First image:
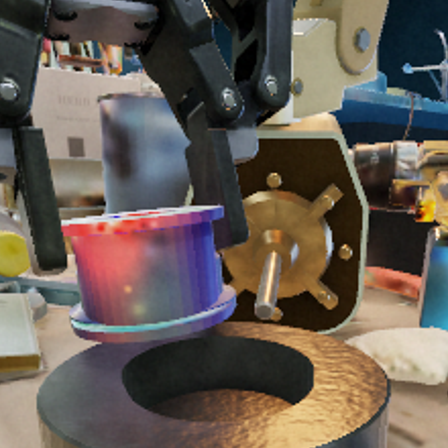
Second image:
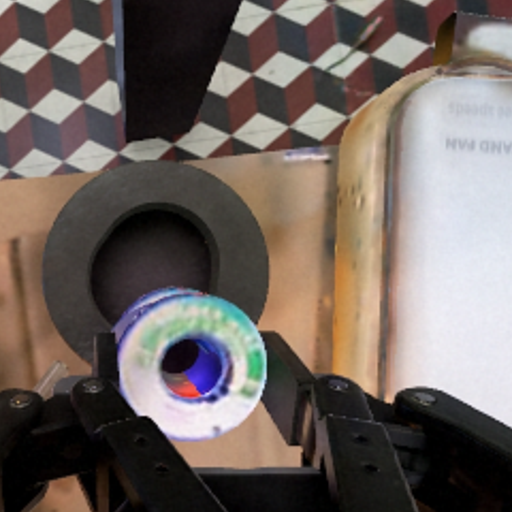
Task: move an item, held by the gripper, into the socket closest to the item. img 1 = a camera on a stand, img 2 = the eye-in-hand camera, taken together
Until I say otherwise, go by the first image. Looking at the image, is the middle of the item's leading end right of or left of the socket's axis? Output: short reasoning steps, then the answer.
Leading end at (157, 315), socket at (221, 370)
Gap along the axis ≈ 8.4 mm
Pushed straight in, it lands at (158, 339)
Its miss has a component of 61.8 px left
Scale that way ≈ 3.27 px/mm
Offset = 61.8 / 3.27 = 18.9 mm
Final answer: left
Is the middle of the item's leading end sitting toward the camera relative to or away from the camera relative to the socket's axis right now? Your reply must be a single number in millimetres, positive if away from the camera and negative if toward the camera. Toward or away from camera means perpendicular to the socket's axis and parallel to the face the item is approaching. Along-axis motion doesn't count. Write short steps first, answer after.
Leading end at (157, 315), socket at (221, 370)
Gap along the axis ≈ 8.4 mm
Pushed straight in, it lands at (158, 339)
Its miss has a component of 34.3 px away from the camera
Scale that way ≈ 1.14 px/mm
Offset = 34.3 / 1.14 = 30.1 mm
Final answer: 30.1
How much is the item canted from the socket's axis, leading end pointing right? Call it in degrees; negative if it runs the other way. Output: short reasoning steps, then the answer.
Leading end at (157, 315)
30 mm back along its center line: (142, 224)
If it were straight, that would be at (152, 224)
The difference has a component of 10.5 px left
At about 3.26 px/mm, that's 10.5 / 3.26 = 3.2 mm
Its tail end leans asin(3.2 / 30) = 6° that way, so its leading end points right
Final answer: 6
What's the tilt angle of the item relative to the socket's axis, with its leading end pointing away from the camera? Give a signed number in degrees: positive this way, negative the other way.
-2
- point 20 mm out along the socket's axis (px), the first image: (220, 303)
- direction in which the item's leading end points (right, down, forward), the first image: [0.09, 0.96, 0.25]
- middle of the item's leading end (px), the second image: (169, 359)
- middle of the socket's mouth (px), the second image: (153, 273)
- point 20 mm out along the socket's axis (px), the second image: (156, 271)
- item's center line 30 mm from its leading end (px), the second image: (184, 380)
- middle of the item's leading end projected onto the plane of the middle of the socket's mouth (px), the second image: (168, 356)
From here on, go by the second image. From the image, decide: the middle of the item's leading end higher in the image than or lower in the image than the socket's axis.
lower
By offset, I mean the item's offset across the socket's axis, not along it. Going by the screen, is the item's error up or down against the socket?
The error is down on the screen.
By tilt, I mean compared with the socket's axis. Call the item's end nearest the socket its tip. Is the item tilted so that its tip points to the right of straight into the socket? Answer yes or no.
no
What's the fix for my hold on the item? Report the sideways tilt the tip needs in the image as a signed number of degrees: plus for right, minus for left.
5°
